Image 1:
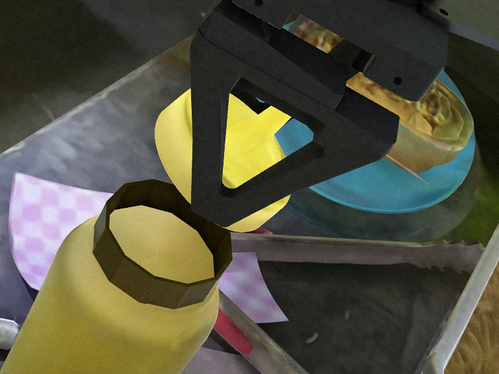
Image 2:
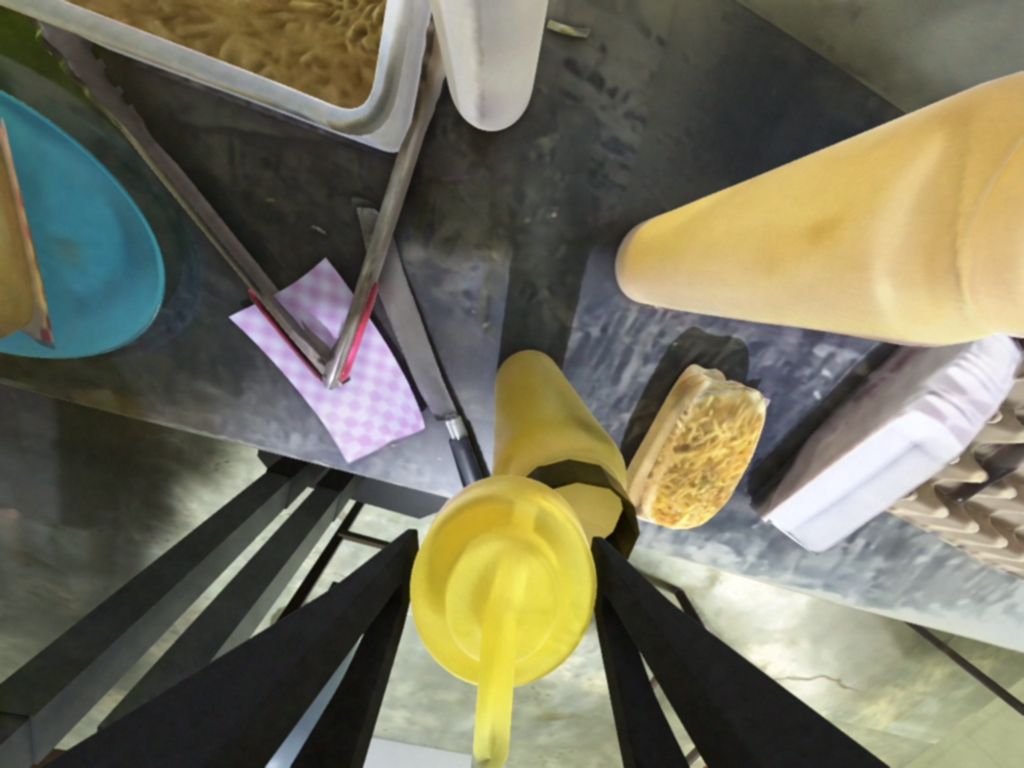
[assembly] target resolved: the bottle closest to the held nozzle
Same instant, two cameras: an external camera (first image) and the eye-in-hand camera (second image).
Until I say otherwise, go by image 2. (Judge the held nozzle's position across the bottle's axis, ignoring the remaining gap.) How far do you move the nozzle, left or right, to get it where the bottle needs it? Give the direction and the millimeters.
25.5 mm right

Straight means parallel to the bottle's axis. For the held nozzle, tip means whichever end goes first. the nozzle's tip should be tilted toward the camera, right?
yes

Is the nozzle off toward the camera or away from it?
toward

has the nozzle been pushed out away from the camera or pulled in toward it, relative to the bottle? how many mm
pulled in toward the camera, 8.7 mm

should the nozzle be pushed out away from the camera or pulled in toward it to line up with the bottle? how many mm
pushed out away from the camera, 8.7 mm
